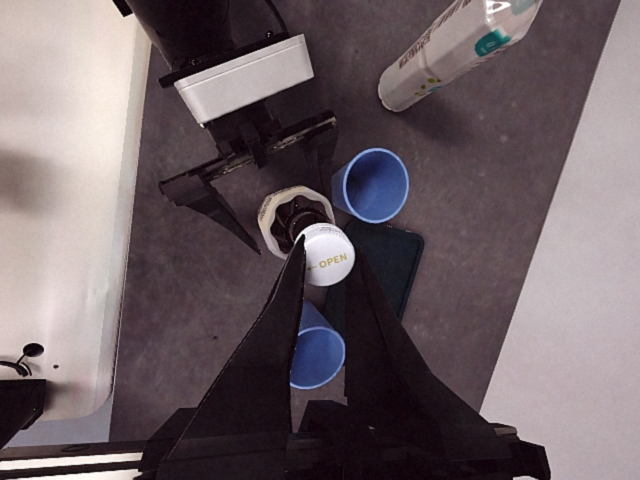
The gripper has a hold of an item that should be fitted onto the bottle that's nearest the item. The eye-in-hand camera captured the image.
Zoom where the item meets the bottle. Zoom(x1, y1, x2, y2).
zoom(270, 180, 370, 280)
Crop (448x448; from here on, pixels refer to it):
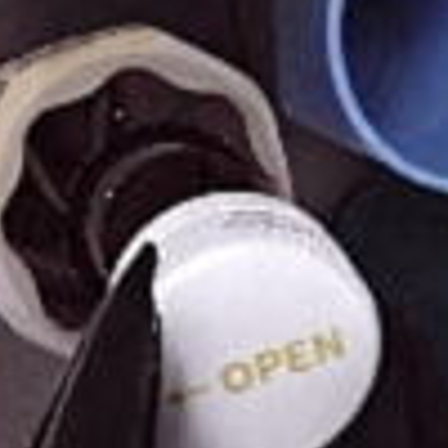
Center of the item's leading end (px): [227, 306]
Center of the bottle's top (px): [188, 238]
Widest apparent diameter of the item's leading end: 244 px
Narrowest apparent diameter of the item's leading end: 213 px
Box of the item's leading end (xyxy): [105, 191, 345, 409]
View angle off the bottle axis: 16°
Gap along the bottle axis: 17.6 mm
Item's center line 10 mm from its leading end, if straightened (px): [252, 324]
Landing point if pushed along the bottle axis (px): [192, 279]
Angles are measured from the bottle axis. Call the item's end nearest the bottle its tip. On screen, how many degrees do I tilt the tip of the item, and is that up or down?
14°, down
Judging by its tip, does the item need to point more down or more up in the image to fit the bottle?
down
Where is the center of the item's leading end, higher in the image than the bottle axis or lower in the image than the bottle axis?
Lower
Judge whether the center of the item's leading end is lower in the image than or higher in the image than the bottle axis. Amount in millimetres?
5.8 mm lower
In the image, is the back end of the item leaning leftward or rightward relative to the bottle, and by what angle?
Leftward, 5°
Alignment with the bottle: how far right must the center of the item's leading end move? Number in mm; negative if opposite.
-0.6
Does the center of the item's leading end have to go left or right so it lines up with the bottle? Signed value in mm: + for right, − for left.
-0.6
